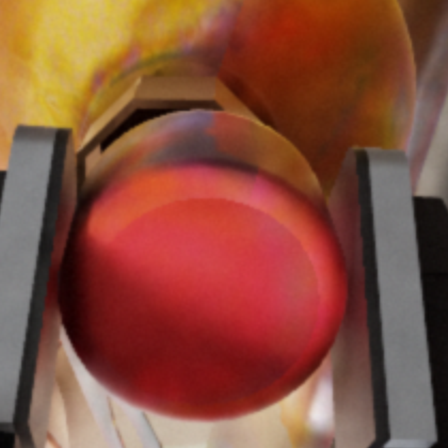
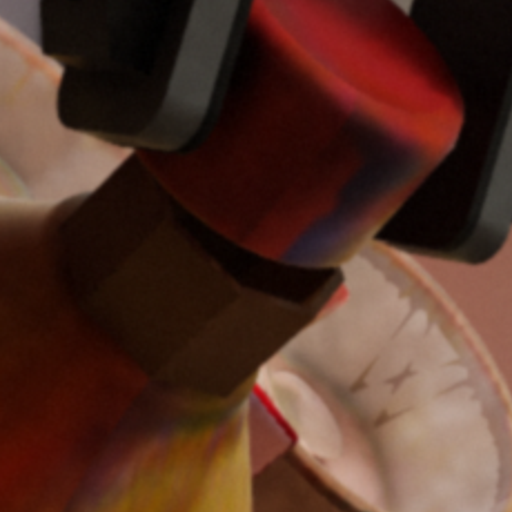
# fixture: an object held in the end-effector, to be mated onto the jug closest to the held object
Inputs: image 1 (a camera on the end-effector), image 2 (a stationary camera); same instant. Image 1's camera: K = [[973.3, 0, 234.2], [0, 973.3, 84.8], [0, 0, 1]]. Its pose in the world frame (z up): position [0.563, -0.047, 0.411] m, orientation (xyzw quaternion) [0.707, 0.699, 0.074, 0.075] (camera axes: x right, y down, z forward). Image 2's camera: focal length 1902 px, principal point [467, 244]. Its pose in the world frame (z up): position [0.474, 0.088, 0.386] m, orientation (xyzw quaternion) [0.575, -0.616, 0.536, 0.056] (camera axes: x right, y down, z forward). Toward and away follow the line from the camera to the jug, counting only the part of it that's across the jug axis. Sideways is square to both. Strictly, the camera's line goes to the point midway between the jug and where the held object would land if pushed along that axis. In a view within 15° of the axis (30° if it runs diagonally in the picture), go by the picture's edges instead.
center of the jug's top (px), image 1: [173, 193]
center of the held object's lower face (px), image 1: [200, 227]
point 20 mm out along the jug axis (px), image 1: [164, 244]
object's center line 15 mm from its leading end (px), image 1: [204, 277]
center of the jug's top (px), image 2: [246, 212]
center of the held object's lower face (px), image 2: [235, 159]
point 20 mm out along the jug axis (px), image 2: [359, 106]
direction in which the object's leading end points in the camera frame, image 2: [-0.62, 0.67, 0.42]
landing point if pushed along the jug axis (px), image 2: [213, 180]
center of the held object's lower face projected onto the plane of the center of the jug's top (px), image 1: [201, 217]
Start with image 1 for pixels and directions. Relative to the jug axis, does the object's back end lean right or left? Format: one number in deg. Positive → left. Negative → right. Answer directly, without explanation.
-4
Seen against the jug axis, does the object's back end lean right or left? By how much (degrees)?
4° right
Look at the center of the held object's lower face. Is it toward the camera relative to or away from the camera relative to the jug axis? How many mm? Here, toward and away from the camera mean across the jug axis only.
3.0 mm away
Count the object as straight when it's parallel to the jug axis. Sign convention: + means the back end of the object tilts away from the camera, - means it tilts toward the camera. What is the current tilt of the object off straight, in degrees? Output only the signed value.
+4
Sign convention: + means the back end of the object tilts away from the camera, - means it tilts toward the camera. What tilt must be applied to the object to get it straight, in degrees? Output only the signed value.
-4
